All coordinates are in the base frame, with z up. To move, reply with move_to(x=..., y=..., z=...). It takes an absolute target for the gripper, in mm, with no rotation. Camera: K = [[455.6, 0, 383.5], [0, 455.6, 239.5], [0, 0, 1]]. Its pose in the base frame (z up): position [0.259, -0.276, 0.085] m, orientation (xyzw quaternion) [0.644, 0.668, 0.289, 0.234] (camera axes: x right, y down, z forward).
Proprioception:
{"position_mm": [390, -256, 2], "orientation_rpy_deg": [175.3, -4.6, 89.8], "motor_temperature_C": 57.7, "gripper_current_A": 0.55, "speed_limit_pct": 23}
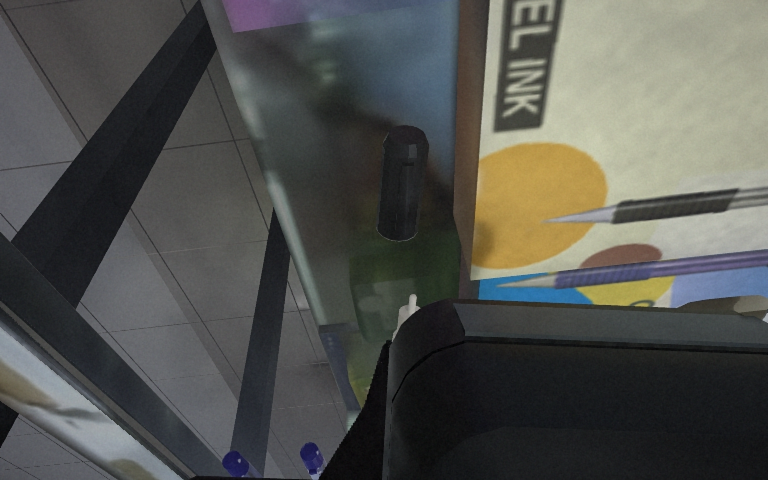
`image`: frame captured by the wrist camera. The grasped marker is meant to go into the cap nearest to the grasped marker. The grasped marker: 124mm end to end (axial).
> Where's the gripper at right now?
[390, -256, 2]

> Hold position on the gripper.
move_to(x=390, y=-256, z=2)

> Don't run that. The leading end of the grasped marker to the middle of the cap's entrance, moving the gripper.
move_to(x=360, y=-264, z=6)
